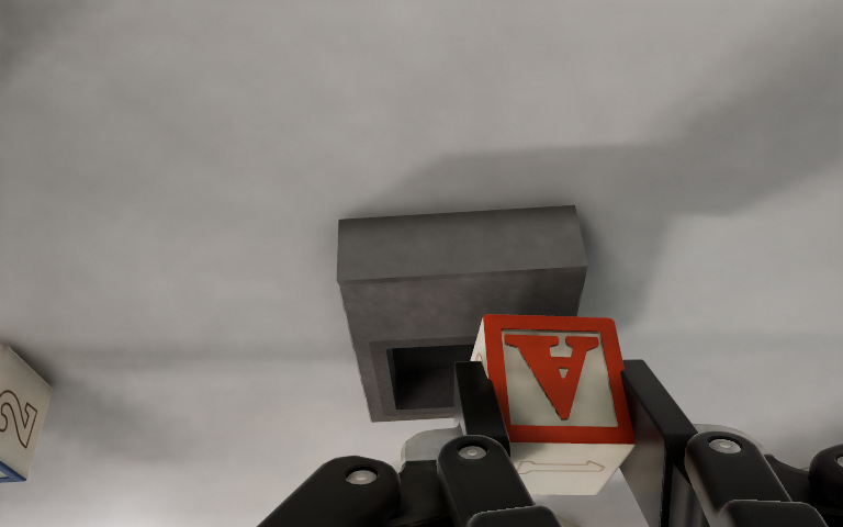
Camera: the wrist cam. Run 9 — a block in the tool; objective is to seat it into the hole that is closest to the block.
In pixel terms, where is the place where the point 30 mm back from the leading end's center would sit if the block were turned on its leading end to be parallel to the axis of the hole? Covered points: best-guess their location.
[552, 470]
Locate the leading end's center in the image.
[535, 348]
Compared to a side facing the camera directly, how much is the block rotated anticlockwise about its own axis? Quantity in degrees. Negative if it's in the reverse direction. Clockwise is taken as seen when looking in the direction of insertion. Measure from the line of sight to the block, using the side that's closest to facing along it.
-16
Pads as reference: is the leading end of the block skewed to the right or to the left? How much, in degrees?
0°
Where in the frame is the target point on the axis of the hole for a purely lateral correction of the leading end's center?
[458, 404]
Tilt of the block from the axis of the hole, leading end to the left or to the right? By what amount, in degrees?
right, 1°
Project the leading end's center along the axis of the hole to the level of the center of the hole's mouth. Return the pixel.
[530, 320]
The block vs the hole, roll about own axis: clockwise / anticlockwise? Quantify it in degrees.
clockwise, 8°
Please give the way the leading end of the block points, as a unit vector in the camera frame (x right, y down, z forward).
[-0.03, -0.81, 0.59]
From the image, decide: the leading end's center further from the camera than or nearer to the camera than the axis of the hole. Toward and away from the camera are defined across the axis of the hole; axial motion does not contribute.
nearer
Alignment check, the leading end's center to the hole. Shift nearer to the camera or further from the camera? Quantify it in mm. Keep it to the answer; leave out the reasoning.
further, 26.1 mm
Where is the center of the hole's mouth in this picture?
[456, 378]
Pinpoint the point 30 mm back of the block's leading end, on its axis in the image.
[551, 470]
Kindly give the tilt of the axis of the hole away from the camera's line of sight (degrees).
62°
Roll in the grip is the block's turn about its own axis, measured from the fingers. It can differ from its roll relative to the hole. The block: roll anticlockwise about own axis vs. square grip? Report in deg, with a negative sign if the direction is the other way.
-5
